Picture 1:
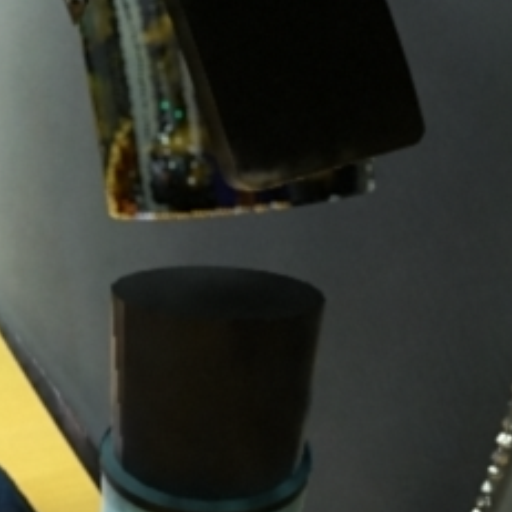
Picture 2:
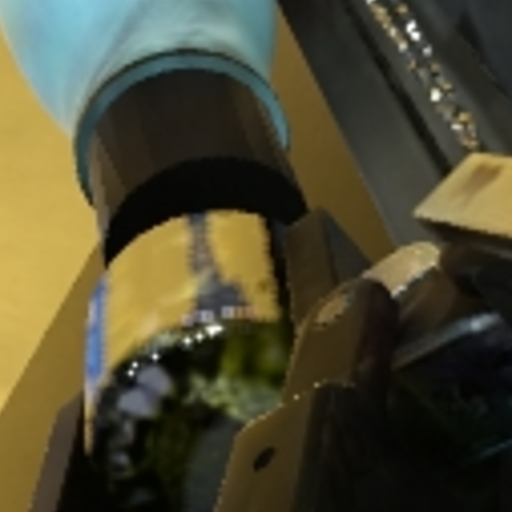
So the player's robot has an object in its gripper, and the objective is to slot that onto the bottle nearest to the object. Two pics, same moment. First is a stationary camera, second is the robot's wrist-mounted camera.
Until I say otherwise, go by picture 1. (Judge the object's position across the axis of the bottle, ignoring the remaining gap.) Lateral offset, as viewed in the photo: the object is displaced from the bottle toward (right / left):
Right

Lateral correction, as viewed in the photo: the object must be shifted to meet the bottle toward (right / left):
Left

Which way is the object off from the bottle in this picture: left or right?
right

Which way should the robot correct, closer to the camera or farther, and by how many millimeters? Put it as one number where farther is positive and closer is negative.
+2.7 mm

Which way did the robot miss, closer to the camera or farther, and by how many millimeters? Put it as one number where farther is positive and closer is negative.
-2.7 mm

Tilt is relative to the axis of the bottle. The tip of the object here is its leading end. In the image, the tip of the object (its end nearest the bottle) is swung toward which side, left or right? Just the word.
right

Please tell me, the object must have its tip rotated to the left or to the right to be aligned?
To the left.

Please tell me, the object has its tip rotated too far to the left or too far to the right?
Too far to the right.

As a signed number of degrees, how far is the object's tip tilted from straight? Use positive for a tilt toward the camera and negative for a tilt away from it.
-3°

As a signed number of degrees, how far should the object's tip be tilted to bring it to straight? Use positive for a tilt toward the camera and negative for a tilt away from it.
+3°
